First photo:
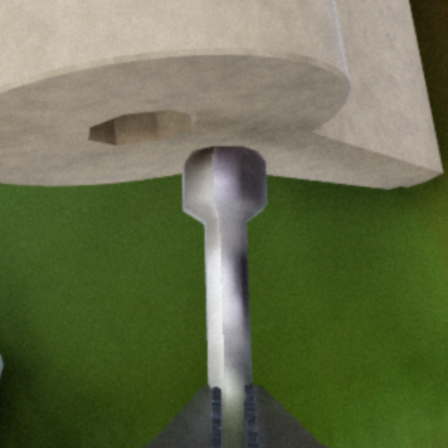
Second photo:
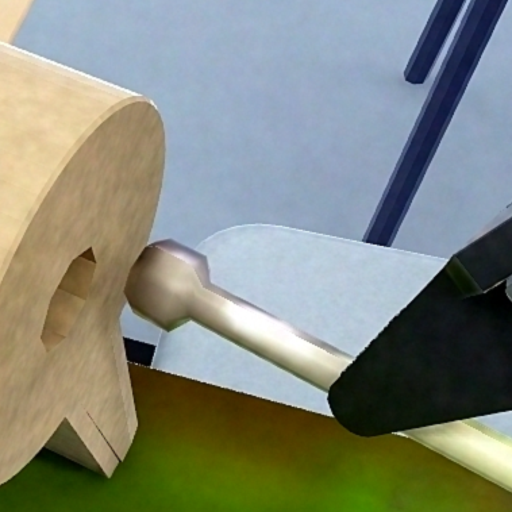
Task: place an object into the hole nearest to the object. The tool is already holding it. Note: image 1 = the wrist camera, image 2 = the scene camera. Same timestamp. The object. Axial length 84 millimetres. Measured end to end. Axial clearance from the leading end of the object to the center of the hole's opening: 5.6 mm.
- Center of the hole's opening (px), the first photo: (142, 128)
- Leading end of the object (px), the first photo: (223, 154)
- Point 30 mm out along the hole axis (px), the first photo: (174, 355)
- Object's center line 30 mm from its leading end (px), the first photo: (230, 389)
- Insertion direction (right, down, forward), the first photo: [-0.15, -0.95, 0.27]
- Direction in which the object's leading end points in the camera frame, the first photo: [-0.03, -0.96, 0.27]
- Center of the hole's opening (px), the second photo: (69, 299)
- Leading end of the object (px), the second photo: (142, 270)
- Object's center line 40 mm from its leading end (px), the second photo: (419, 416)
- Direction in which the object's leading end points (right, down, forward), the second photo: [-0.77, -0.45, 0.44]
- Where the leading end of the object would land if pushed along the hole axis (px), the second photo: (105, 254)
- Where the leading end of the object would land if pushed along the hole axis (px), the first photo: (216, 113)

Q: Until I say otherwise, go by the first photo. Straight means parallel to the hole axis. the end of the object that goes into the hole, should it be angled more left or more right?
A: left

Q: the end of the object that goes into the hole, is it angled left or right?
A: right

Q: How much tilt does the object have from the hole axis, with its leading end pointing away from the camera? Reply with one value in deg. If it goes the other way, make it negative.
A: 0

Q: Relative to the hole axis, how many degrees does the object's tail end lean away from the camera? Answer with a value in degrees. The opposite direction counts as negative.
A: 0

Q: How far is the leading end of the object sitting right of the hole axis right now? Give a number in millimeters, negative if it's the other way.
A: 9.9

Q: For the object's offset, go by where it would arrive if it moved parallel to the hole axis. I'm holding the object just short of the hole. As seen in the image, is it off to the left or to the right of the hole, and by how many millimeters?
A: To the right, 9.9 mm

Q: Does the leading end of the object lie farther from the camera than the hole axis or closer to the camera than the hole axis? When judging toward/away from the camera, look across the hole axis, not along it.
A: Closer

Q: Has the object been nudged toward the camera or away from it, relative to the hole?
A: Toward it

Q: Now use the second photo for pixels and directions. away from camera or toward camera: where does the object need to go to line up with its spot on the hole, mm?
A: toward camera, 6.9 mm

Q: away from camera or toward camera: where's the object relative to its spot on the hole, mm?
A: away from camera, 6.9 mm
